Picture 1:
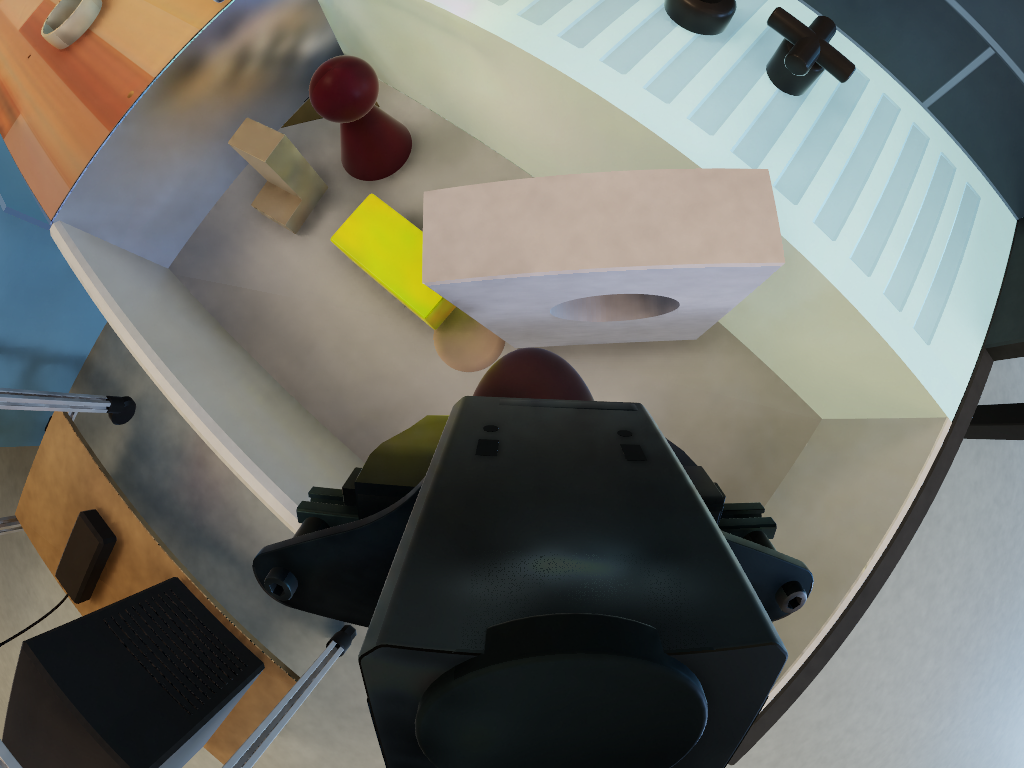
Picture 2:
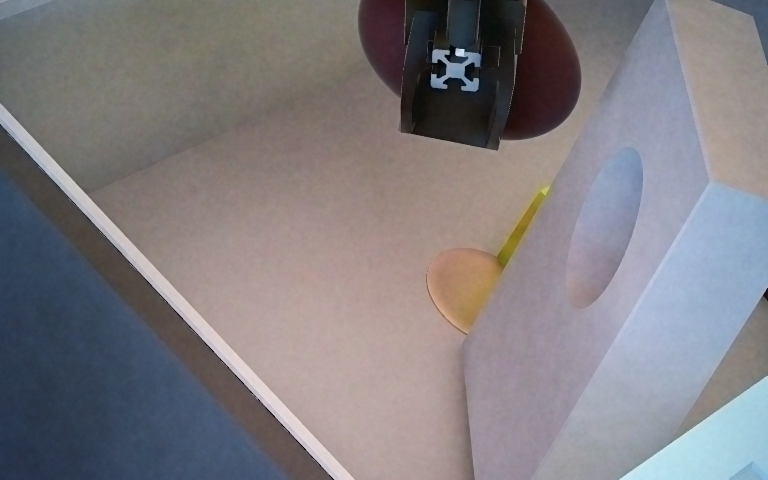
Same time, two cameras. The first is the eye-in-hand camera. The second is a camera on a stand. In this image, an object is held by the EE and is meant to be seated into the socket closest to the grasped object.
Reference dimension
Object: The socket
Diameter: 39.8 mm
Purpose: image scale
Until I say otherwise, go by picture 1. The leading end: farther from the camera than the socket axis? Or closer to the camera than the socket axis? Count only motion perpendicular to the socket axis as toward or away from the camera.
Closer

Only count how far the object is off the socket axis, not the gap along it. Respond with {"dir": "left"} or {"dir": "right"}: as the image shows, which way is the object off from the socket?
{"dir": "left"}

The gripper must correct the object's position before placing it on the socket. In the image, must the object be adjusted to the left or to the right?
To the right

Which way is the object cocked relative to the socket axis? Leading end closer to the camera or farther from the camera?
Farther

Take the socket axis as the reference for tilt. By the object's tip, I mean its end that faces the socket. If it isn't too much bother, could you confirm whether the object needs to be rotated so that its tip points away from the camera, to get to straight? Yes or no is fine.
No
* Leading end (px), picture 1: (529, 350)
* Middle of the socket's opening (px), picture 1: (614, 309)
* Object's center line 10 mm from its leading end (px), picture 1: (531, 384)
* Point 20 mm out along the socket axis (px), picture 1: (618, 374)
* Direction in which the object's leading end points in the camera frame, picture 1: [-0.02, -0.95, 0.32]
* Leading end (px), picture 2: (567, 108)
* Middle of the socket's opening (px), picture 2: (603, 227)
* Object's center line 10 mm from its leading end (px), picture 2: (535, 87)
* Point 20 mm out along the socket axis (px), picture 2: (526, 201)
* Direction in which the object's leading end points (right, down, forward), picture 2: [0.78, 0.46, 0.41]
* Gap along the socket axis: 13.2 mm
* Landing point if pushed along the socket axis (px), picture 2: (617, 125)
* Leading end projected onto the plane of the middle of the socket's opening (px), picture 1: (528, 304)

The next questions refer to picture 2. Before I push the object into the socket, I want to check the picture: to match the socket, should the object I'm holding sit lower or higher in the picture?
lower

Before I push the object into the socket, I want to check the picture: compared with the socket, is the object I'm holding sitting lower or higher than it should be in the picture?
higher
